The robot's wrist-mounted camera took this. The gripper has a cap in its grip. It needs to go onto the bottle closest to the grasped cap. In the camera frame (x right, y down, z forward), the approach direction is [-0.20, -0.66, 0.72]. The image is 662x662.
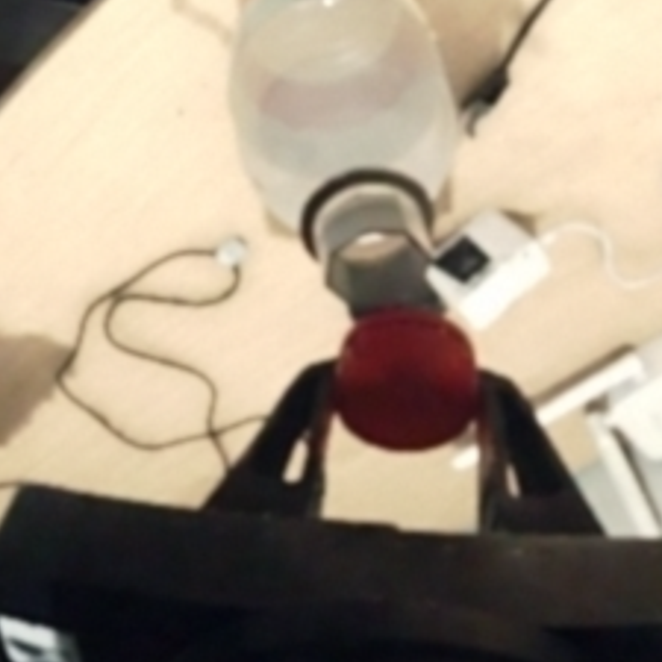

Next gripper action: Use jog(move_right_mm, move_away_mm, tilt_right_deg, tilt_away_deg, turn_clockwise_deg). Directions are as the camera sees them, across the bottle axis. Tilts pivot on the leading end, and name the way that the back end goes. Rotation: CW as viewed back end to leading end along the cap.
jog(-2.0, -11.8, 12, 4, 0)
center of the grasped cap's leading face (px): (407, 357)
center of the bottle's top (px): (377, 271)
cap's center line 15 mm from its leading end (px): (405, 411)
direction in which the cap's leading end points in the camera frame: [0.01, -0.65, 0.76]
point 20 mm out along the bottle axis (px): (393, 337)
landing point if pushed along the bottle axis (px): (394, 304)
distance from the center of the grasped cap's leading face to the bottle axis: 11.9 mm
